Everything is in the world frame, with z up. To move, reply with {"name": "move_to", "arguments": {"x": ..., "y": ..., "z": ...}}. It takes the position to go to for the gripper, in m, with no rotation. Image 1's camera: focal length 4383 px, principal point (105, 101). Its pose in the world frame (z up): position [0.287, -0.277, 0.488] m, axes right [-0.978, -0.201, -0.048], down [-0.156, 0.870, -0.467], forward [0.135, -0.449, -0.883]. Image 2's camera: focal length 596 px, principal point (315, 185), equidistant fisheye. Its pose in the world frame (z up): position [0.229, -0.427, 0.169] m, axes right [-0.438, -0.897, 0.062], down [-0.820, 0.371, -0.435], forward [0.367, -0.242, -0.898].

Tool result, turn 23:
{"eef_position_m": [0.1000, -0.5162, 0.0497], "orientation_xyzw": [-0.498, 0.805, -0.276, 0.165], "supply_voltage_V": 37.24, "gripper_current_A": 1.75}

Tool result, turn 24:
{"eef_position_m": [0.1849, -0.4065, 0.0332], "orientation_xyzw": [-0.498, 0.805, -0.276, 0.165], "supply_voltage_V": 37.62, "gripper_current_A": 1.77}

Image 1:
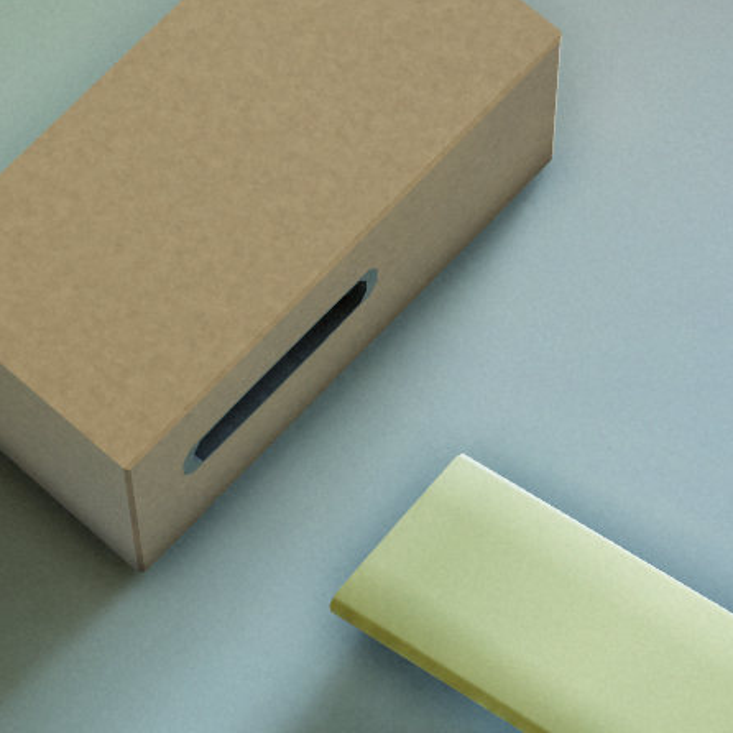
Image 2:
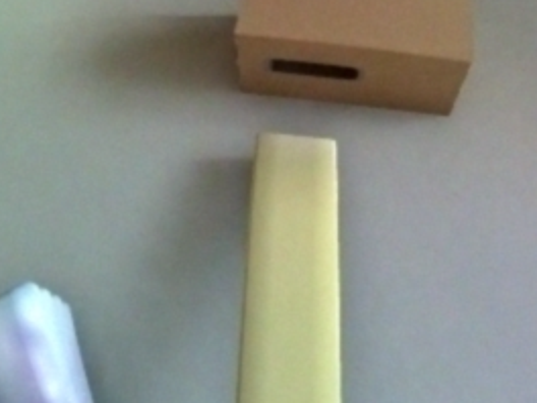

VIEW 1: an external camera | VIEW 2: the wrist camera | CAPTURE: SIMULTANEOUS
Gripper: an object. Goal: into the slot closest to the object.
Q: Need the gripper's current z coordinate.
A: 0.0332 m
